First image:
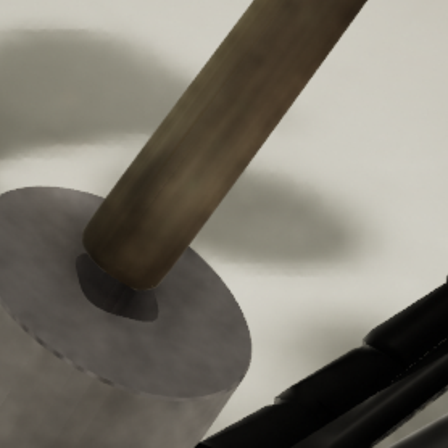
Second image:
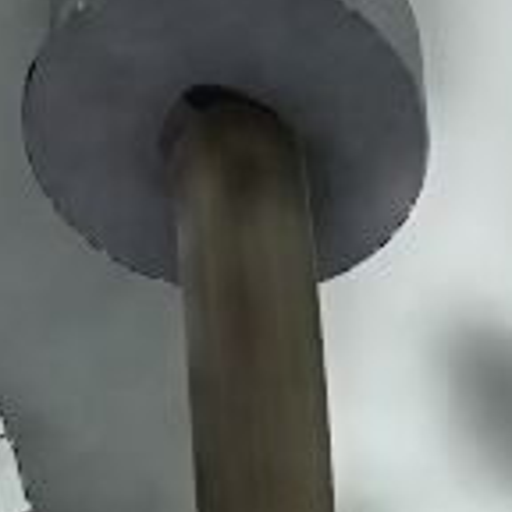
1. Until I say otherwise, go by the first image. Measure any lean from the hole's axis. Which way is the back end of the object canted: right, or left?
It's canted right.

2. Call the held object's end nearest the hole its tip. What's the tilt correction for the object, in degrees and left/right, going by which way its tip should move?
5° right

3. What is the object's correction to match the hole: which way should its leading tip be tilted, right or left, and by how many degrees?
Right, 5 degrees

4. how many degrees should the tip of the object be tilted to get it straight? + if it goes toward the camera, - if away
-20°

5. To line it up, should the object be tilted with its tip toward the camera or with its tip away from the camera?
Tilt it 20° with its tip away from the camera.

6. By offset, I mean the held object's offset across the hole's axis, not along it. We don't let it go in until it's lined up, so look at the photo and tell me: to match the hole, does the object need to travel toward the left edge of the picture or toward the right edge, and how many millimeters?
Toward the right edge, 3.1 mm
